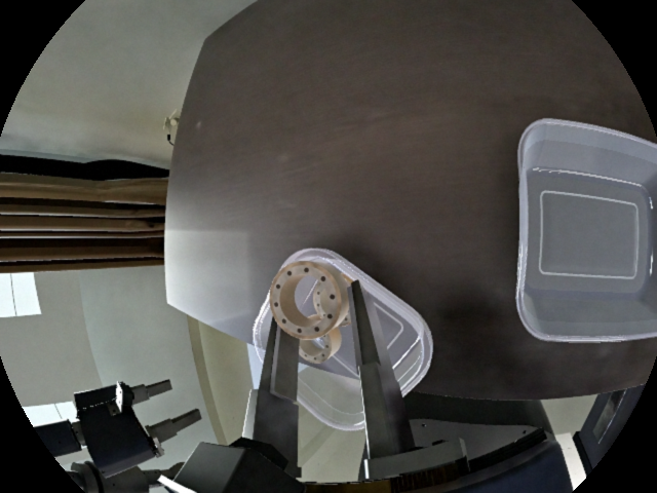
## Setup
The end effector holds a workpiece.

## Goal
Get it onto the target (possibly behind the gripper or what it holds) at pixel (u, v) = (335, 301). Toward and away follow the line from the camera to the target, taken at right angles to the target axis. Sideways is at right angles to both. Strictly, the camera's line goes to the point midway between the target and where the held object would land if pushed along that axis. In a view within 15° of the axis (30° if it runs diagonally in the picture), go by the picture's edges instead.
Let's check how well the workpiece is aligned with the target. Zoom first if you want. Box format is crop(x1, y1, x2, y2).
crop(240, 200, 400, 360)
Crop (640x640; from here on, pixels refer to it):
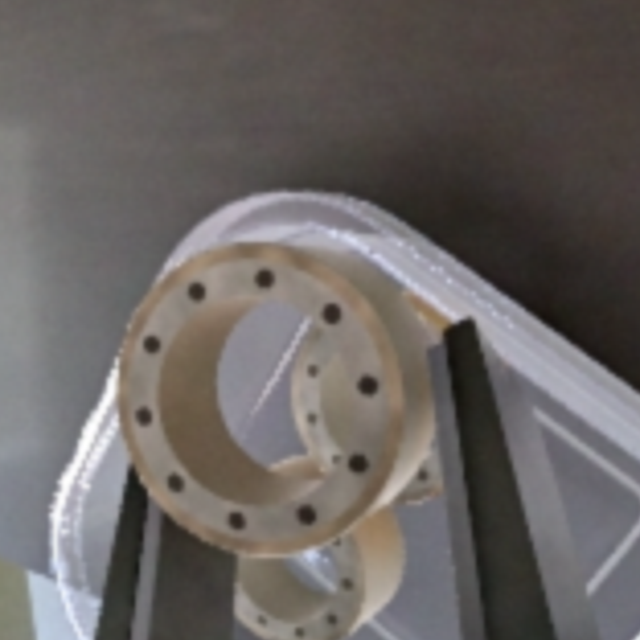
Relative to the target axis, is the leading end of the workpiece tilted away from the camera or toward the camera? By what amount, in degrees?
11.7 degrees away
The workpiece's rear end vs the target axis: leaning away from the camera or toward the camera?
toward
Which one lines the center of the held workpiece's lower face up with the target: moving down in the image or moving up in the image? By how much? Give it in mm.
8 mm down
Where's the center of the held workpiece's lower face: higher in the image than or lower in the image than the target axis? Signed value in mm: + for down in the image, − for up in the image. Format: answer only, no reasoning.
-8
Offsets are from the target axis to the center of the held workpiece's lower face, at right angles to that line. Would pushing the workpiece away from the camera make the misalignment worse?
No
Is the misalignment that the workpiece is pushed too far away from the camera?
No
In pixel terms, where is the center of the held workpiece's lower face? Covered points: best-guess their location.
(301, 387)
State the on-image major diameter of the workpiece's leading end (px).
282
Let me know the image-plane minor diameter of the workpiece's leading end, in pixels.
260
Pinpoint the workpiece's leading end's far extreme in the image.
(187, 434)
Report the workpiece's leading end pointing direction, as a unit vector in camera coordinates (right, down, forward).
[0.32, 0.09, 0.94]
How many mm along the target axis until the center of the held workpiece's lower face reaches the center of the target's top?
45 mm
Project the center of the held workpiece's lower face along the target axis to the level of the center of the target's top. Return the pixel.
(430, 340)
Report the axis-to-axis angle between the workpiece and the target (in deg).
11.7
